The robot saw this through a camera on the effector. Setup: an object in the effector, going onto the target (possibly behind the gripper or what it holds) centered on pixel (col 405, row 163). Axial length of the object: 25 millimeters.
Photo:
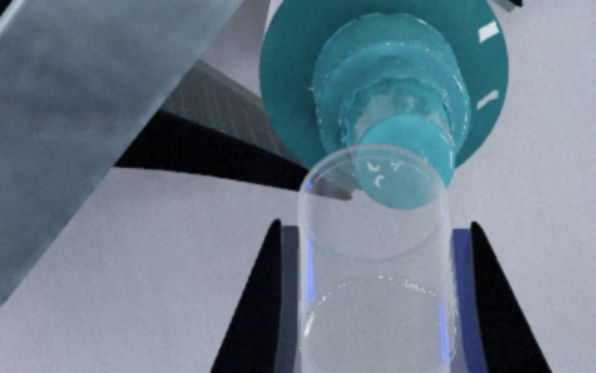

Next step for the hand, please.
Tilt the object's back end 3 degrees right and 16 degrees toward the camera, pivoting on its leading end. Shift the object 5.4 mm right and 2.7 mm toward the camera. Then slide it straight on.

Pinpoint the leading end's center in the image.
(372, 204)

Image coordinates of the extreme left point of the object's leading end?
(298, 213)

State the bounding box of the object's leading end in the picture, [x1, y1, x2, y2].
[297, 143, 447, 261]

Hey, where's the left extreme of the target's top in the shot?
(354, 171)

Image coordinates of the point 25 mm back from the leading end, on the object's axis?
(378, 339)

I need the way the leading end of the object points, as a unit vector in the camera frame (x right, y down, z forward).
[0.01, -0.48, 0.88]

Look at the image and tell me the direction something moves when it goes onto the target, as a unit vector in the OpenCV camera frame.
[0.00, -0.22, 0.97]

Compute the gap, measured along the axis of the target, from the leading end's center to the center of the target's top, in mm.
6.3 mm

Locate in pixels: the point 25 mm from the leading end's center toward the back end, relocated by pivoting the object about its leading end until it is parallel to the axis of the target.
(381, 289)

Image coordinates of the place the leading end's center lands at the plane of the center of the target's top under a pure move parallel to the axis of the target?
(370, 187)
